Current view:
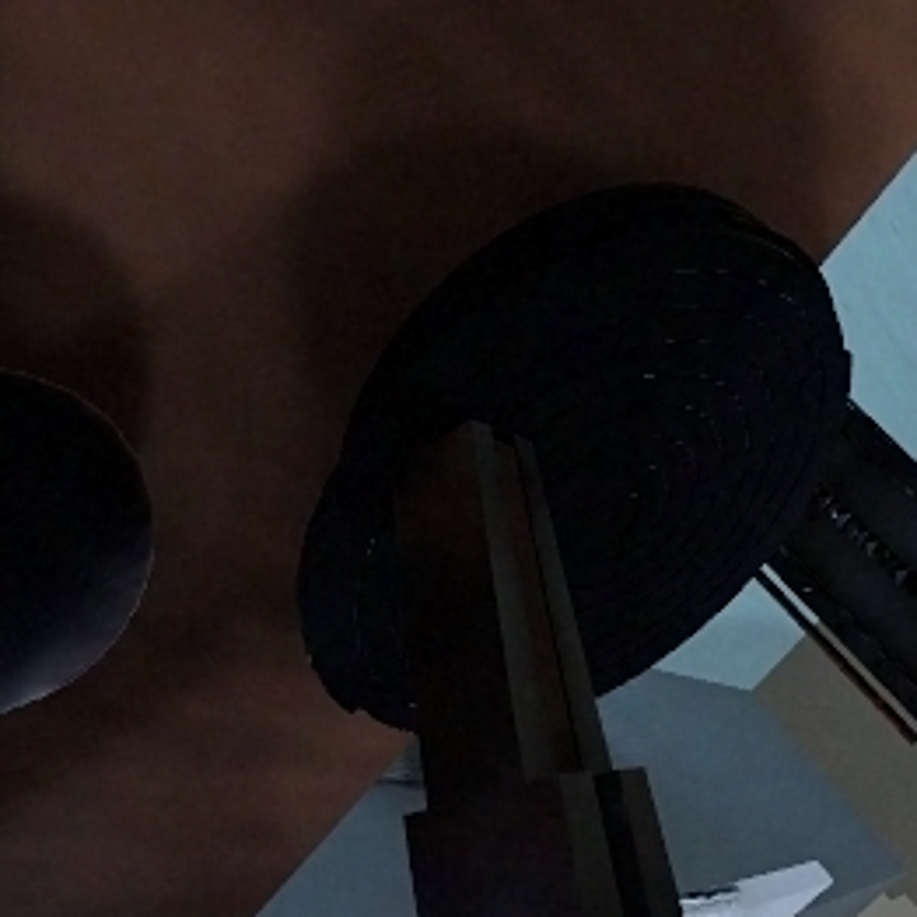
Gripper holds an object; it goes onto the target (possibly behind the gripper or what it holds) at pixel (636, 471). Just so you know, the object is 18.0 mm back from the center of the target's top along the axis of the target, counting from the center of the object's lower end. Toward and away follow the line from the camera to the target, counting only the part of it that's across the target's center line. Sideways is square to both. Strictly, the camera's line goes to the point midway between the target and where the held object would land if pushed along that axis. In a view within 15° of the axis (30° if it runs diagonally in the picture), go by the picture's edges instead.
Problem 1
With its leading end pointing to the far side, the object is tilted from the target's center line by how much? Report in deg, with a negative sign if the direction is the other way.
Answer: -1
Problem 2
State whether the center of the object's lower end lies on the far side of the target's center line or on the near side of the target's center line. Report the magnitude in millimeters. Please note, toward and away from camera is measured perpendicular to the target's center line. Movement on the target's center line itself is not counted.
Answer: 22.5 mm to the near side
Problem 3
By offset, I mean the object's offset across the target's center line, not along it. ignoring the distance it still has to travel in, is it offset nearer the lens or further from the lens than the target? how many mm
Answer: nearer the lens, 22.5 mm
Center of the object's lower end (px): [602, 516]
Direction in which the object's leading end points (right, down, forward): [-0.53, -0.60, 0.60]
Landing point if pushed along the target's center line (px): [553, 458]
